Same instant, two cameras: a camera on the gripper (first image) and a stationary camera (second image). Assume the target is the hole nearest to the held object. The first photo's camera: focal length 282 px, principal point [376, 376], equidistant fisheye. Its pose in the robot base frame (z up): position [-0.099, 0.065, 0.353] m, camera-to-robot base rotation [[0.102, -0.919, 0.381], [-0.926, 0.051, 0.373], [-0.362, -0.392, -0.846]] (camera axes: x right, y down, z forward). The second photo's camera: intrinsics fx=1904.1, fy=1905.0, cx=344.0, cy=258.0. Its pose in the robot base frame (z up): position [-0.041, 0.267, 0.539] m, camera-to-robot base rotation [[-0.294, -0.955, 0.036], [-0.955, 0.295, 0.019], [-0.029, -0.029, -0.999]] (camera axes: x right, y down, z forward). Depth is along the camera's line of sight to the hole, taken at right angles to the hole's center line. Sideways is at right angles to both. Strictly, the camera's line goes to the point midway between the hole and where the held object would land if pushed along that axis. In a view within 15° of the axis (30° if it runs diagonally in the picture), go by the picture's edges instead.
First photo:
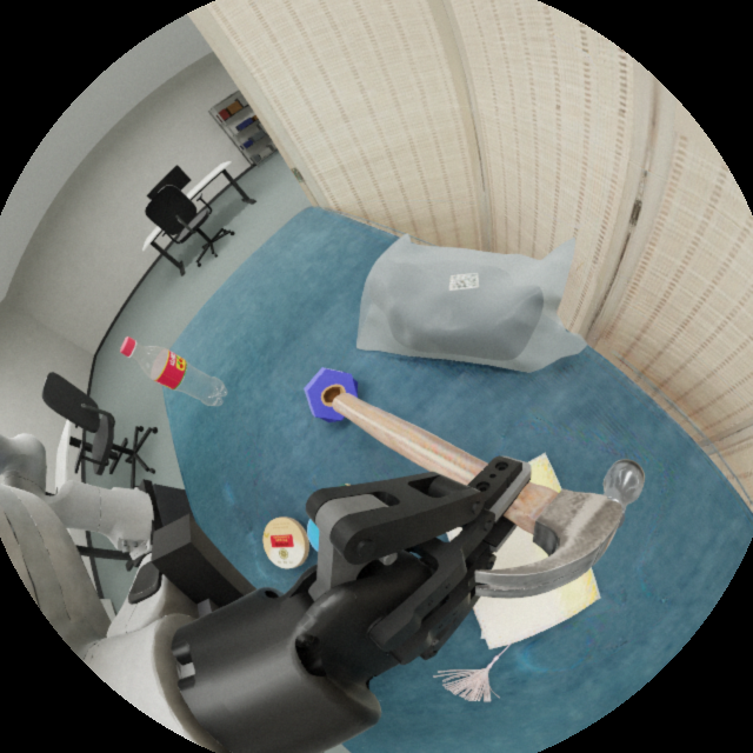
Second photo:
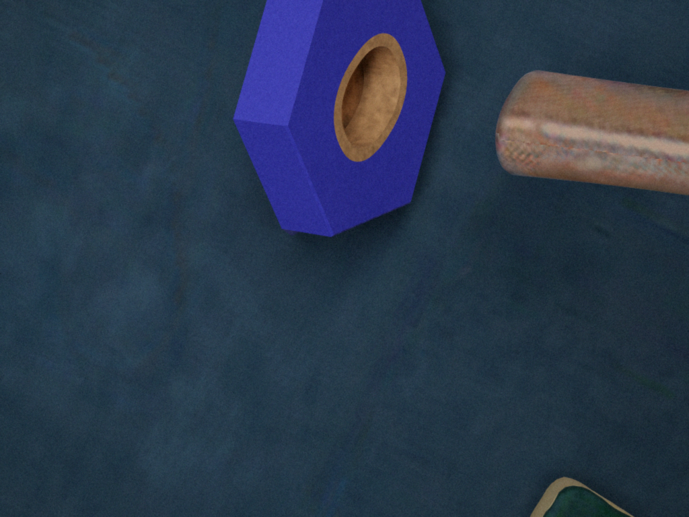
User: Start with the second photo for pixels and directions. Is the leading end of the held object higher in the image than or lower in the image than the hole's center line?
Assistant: Lower

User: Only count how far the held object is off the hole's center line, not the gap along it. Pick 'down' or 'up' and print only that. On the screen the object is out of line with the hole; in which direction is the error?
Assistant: down

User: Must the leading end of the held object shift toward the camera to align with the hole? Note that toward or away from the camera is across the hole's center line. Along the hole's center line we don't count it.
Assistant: No

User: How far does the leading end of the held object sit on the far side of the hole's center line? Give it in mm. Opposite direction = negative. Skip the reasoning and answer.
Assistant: -6.1

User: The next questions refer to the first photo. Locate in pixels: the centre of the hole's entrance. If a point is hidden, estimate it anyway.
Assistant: [333, 395]

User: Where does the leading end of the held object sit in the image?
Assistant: [342, 402]

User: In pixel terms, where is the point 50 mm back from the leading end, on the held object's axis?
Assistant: [360, 413]

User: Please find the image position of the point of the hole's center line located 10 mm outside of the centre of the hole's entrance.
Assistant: [336, 396]

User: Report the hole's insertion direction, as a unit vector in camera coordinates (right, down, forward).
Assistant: [-0.48, -0.13, 0.87]

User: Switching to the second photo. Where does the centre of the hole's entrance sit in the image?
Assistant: [371, 97]

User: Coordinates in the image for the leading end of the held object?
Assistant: [519, 121]

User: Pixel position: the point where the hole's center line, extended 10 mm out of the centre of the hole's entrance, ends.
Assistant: [404, 101]

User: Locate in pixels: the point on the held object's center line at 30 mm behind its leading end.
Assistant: [631, 136]

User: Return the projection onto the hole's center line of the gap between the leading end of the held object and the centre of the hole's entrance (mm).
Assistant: 46.8 mm

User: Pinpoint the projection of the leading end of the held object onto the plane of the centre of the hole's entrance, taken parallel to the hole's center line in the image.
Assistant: [357, 102]

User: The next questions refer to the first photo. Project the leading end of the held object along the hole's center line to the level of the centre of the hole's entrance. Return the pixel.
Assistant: [329, 394]
